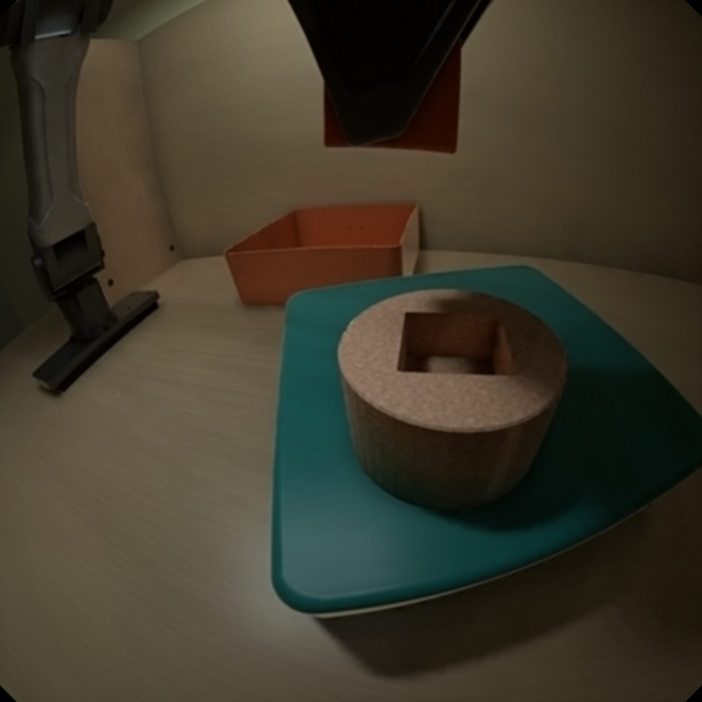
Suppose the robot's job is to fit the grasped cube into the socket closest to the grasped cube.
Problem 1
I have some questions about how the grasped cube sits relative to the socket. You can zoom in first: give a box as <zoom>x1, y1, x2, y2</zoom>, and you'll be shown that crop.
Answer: <zoom>270, 80, 600, 410</zoom>
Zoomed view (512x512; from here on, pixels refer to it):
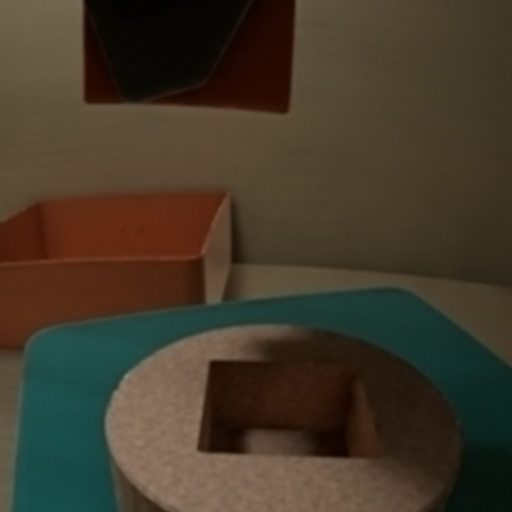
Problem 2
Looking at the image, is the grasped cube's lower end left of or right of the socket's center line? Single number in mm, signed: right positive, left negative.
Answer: -17.4
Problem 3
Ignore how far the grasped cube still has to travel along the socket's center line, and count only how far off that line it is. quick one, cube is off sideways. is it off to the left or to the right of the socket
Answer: to the left
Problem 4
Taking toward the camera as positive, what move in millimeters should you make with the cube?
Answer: 13.7 mm
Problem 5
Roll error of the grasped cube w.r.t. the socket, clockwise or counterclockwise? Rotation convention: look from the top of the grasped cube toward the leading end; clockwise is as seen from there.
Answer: counterclockwise
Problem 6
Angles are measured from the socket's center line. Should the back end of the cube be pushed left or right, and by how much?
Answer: Left, 6°
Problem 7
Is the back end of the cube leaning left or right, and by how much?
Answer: Right, 6°
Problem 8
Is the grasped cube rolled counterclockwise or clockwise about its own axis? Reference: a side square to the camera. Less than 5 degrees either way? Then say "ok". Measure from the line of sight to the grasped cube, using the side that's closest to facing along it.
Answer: ok
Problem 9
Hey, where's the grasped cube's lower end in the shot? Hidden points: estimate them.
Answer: [181, 104]
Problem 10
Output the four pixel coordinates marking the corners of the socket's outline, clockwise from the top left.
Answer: [209, 359], [355, 364], [383, 459], [195, 452]
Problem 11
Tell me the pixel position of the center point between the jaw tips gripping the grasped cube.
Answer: [180, 93]
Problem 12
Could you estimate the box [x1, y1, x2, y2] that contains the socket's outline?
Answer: [195, 359, 383, 459]
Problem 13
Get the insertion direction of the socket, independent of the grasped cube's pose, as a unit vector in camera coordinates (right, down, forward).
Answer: [0.11, 0.81, 0.58]
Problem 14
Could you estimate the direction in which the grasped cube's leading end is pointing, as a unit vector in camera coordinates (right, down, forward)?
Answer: [-0.01, 0.81, 0.59]
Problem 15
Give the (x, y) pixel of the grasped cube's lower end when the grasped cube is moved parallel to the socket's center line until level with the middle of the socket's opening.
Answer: [198, 363]
